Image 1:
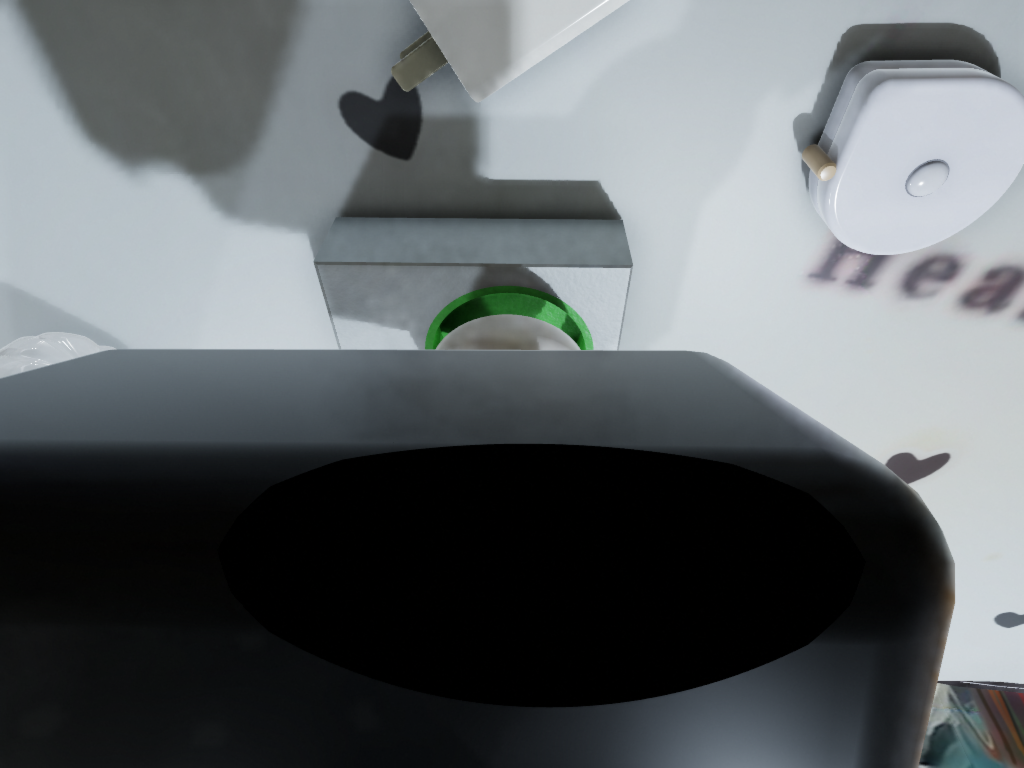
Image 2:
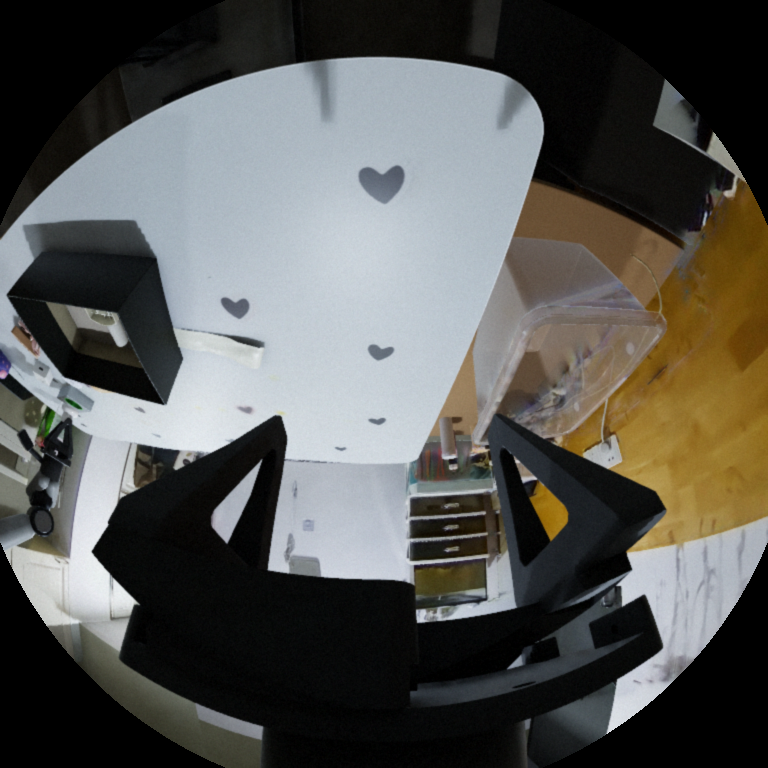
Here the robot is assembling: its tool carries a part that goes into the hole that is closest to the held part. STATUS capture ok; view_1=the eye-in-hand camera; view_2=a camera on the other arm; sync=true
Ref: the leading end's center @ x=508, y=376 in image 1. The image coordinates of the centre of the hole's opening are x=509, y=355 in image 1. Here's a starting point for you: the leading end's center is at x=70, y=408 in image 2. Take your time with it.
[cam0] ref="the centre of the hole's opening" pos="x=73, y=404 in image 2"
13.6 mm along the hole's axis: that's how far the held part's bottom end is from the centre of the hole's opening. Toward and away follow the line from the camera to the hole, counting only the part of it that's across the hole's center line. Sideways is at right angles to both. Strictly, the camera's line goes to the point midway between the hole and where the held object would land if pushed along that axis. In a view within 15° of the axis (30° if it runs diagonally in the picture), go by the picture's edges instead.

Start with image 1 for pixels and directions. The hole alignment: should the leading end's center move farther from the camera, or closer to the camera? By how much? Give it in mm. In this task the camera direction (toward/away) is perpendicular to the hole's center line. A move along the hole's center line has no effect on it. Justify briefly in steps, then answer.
Image 1: leading end at x=508, y=376, hole at x=509, y=355
Image 2: leading end at x=70, y=408, hole at x=73, y=404
Let g be the gap along the axis, d the offset away from image 1's camera, and s the offset to the right in image 1
s ≈ 0.2 mm
In image 1 it looks 6.7 mm out along the axis: 0.66 g + 0.75 d = 6.7
In image 2 it looks 13.1 mm out along the axis: 0.98 g + 0.07 d - 0.19 s = 13.1
Solving: g = 13.6 mm, d = -3.1 mm
Final answer: 3.1 mm farther

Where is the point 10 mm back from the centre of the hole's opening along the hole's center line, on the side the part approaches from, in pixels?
x=508, y=376

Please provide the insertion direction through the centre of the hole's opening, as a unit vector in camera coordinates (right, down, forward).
[0.03, -0.70, 0.71]

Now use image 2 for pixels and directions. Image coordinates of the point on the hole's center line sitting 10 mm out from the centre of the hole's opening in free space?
x=72, y=407

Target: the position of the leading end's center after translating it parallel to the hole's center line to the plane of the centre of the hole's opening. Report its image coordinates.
x=72, y=403

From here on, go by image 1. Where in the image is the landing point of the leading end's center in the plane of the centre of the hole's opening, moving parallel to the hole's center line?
x=510, y=348

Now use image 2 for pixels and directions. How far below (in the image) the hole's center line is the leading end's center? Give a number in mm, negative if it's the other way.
-2.9

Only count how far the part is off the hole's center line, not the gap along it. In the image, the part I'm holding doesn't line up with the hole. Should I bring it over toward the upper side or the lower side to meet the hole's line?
lower
